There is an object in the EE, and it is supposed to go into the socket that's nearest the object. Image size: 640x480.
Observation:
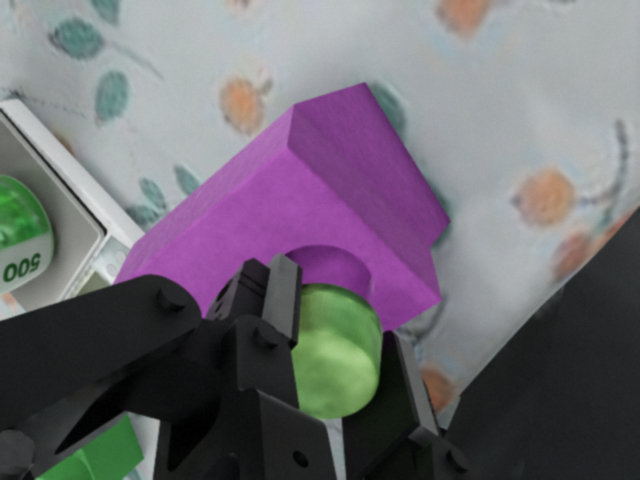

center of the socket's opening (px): [319, 289]
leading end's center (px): [323, 330]
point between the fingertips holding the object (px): [322, 337]
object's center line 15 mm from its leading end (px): [315, 372]
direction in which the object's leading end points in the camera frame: [0.12, -0.54, 0.83]
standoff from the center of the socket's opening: 33.1 mm
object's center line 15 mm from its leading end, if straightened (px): [321, 373]
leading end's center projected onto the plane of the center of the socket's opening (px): [325, 255]
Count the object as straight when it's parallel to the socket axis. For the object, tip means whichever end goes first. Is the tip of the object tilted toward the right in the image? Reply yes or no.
yes
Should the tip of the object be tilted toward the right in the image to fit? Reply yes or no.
no
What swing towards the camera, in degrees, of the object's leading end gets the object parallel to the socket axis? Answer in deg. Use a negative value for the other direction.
1
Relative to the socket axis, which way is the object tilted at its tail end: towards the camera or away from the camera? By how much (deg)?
towards, 1°
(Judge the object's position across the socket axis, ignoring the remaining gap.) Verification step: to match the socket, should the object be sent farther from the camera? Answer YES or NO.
YES
